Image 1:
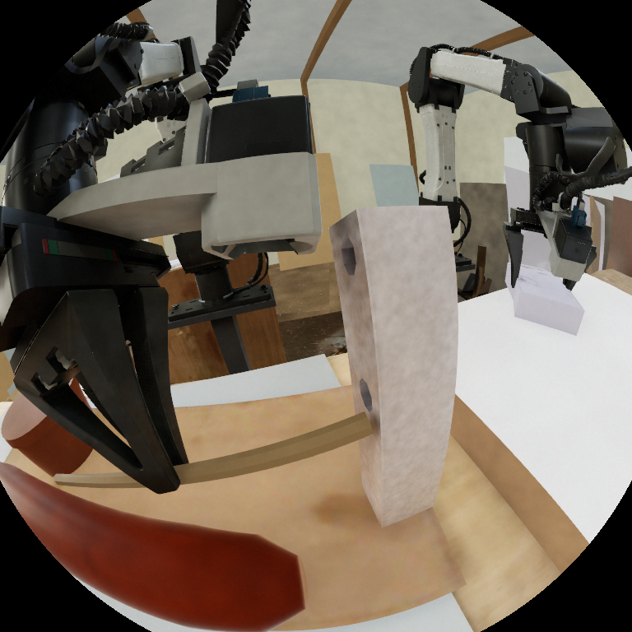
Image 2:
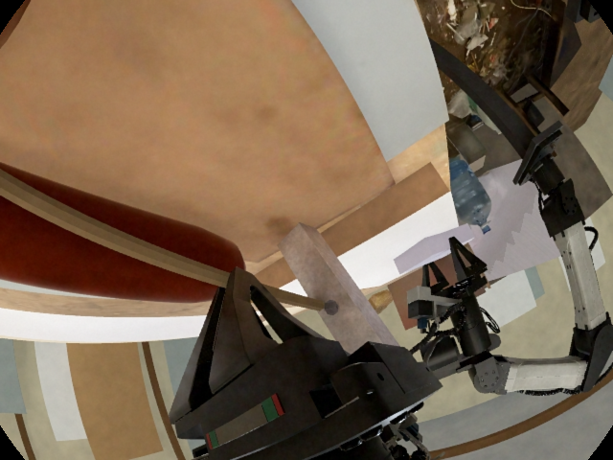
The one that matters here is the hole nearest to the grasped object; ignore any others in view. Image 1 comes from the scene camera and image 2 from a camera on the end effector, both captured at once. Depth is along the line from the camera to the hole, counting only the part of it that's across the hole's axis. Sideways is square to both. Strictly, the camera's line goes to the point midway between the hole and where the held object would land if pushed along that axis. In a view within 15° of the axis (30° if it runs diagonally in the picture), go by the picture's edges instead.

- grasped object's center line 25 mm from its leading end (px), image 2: (301, 301)
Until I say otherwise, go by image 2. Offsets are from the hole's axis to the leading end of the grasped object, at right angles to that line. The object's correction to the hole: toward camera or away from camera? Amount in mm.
Toward camera, 9.4 mm.
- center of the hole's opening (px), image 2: (331, 307)
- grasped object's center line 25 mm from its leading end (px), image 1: (301, 447)
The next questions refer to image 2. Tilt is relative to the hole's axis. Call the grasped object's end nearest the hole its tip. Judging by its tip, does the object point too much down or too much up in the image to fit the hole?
down
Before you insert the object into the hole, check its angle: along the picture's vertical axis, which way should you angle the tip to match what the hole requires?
Up
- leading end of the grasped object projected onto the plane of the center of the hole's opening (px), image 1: (374, 421)
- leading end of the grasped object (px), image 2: (319, 305)
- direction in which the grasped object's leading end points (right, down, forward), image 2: [0.58, 0.37, 0.73]
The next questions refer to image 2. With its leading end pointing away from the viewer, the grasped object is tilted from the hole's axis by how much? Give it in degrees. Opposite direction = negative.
-1
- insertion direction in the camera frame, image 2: [0.54, 0.17, 0.82]
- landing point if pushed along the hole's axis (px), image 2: (320, 305)
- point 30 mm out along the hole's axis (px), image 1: (282, 415)
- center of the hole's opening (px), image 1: (365, 395)
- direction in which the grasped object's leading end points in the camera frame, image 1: [0.93, -0.37, 0.01]
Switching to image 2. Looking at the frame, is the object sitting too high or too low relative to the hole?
Too high
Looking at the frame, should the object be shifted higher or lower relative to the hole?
Lower
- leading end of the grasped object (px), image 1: (369, 422)
